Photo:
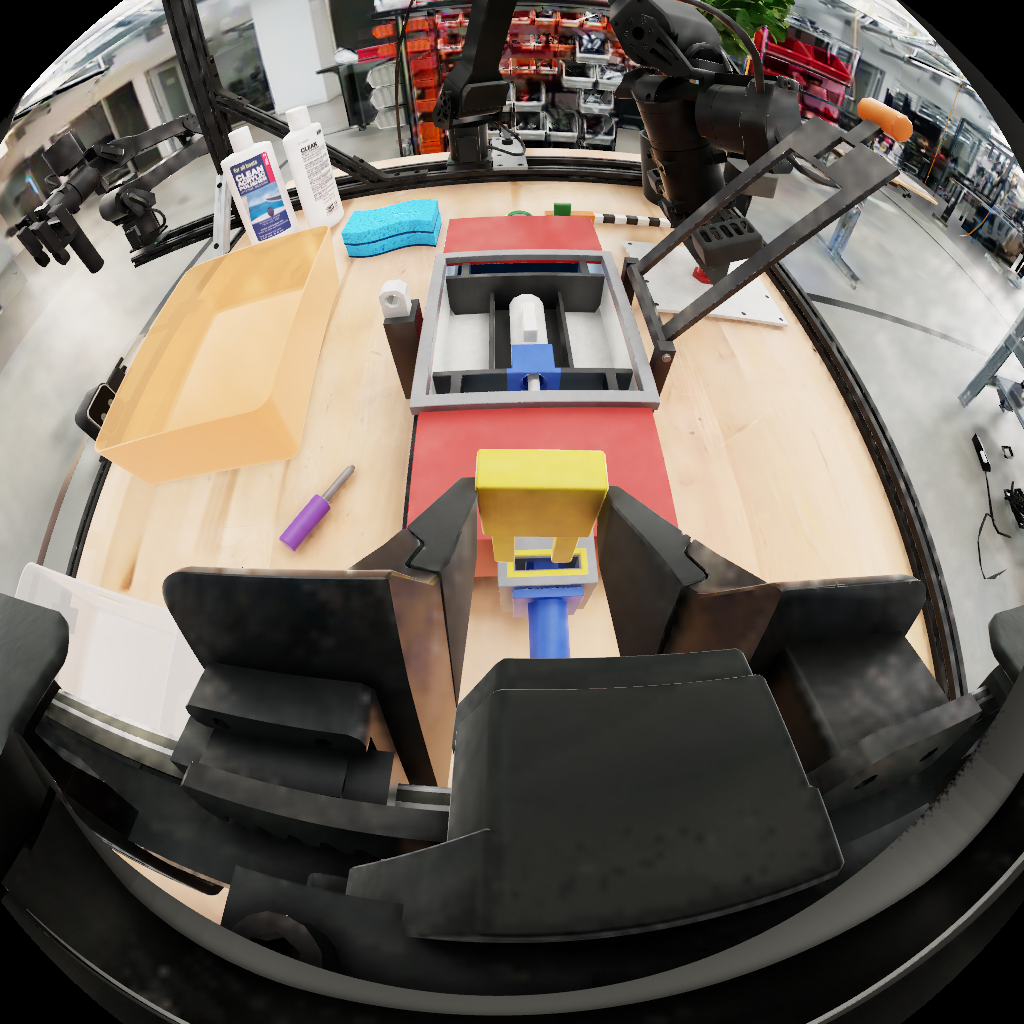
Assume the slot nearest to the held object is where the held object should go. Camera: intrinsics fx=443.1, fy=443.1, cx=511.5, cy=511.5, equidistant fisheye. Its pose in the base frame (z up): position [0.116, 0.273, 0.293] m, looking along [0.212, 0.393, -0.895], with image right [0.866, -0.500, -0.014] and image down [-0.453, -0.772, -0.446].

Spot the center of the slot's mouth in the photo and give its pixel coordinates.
(547, 562)
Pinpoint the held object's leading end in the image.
(532, 560)
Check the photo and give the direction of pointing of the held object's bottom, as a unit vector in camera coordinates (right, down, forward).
[0.01, 0.44, 0.90]
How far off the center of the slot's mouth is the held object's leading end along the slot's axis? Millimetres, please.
30.1 mm
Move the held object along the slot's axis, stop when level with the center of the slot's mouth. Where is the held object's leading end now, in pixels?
(530, 585)
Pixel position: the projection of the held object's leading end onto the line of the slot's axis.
(552, 533)
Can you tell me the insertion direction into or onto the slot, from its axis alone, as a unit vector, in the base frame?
[0.00, 0.00, -1.00]
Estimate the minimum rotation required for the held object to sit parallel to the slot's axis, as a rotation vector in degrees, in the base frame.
[0, 0, 0]
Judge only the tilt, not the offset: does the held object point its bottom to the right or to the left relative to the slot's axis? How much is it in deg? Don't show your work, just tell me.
0°
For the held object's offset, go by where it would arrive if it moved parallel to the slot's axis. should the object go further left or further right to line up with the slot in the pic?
further right
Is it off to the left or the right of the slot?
left
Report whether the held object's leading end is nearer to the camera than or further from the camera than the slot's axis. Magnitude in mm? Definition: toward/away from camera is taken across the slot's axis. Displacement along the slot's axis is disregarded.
nearer, 11.1 mm
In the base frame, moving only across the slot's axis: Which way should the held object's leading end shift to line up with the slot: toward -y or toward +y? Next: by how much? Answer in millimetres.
+y, 5.1 mm
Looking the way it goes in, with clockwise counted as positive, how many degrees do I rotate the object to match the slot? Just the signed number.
-2
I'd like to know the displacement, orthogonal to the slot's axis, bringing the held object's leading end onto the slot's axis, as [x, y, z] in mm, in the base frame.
[11.4, 5.1, 0.0]
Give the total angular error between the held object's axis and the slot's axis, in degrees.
1°
